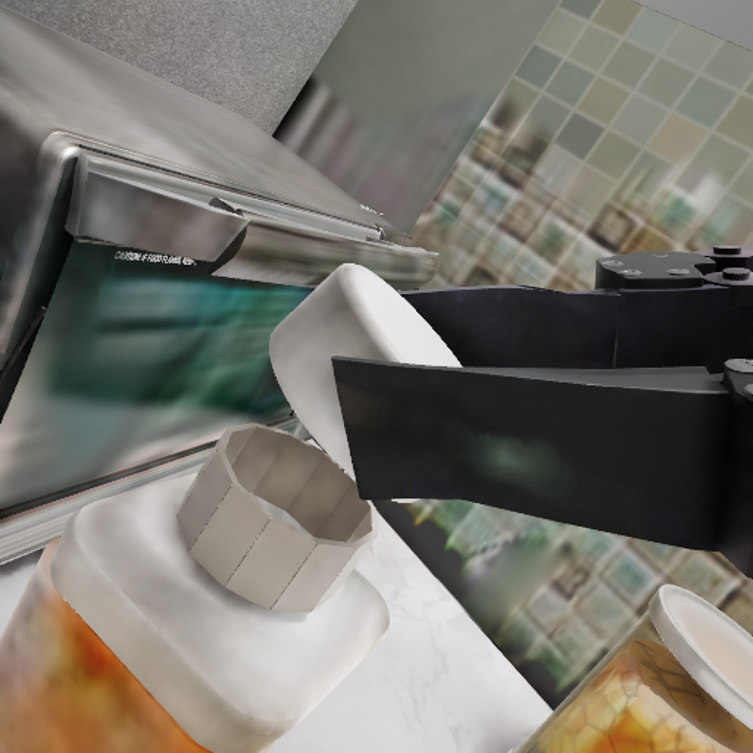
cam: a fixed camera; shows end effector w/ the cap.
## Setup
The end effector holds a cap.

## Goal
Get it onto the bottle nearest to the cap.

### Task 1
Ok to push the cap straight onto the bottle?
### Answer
No. Tilt the cap's rear end 14.8° to the left, pivoting on its bottom. Then slide it straight on.
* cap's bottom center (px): (345, 414)
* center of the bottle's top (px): (301, 481)
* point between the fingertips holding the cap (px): (341, 382)
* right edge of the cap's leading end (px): (418, 495)
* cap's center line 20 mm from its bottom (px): (423, 349)
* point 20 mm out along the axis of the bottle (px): (354, 403)
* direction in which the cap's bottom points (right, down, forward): [-0.73, 0.62, 0.27]
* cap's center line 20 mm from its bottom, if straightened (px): (402, 330)
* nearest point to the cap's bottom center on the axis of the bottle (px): (346, 415)
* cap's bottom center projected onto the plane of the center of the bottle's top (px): (300, 481)
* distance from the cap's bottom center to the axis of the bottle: 0.02 cm
